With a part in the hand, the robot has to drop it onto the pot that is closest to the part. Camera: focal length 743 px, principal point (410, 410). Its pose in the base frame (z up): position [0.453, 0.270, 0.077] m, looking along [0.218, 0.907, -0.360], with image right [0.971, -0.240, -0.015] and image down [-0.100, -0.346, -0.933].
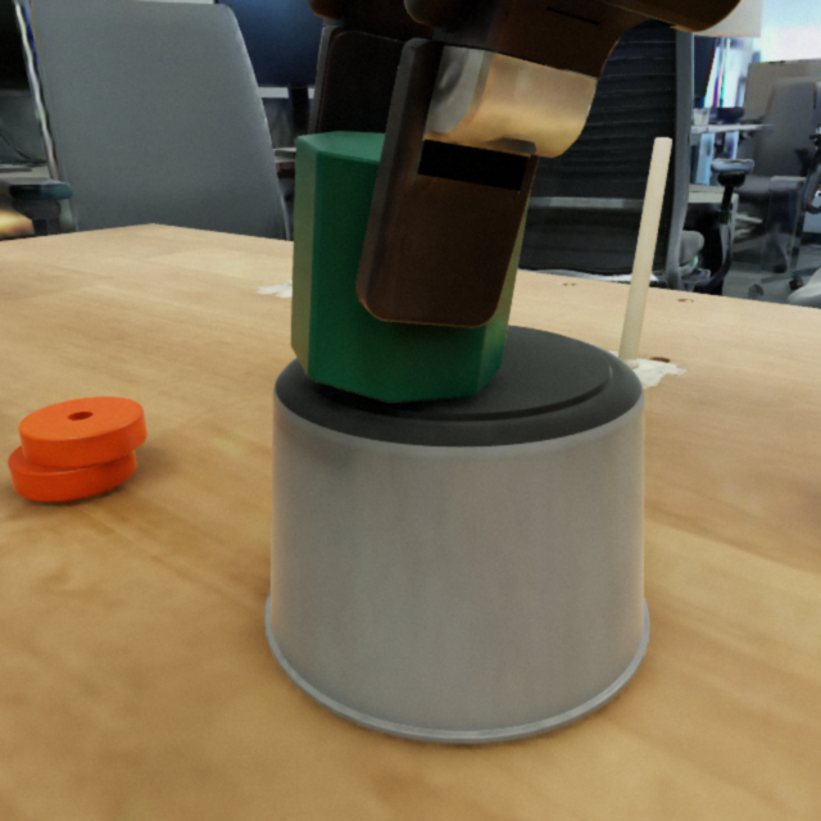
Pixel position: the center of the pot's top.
(456, 359)
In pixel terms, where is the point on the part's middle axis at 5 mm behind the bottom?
(398, 333)
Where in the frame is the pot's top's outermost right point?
(608, 357)
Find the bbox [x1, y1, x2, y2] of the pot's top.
[304, 321, 612, 414]
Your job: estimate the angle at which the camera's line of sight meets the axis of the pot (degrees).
72.8
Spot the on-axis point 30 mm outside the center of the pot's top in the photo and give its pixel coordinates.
(457, 208)
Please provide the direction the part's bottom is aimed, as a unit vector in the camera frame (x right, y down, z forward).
[-0.10, 0.89, 0.45]
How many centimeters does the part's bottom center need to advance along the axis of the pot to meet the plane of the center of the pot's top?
0.4 cm
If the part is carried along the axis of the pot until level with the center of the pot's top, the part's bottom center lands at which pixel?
(396, 376)
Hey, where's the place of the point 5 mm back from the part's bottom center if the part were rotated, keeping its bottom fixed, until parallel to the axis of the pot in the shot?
(395, 332)
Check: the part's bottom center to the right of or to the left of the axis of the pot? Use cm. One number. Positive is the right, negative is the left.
-1.2
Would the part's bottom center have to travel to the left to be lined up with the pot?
no
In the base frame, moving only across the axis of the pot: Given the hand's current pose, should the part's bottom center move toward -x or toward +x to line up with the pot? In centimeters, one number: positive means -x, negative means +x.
-1.4
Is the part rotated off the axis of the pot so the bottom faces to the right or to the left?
left
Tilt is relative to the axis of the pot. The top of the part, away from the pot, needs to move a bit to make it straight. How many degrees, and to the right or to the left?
6.6° to the left
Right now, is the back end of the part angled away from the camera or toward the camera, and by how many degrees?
Toward the camera, 5.6 degrees
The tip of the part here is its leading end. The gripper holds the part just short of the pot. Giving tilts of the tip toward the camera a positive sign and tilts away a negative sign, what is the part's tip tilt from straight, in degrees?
-5.6°
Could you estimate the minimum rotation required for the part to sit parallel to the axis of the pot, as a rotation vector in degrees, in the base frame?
[-7, -5, 0]
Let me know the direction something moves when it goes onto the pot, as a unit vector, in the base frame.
[0.00, 0.00, -1.00]
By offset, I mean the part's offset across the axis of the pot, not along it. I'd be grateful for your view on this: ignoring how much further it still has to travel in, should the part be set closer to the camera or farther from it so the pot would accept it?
farther
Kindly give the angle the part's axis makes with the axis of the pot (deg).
8.6
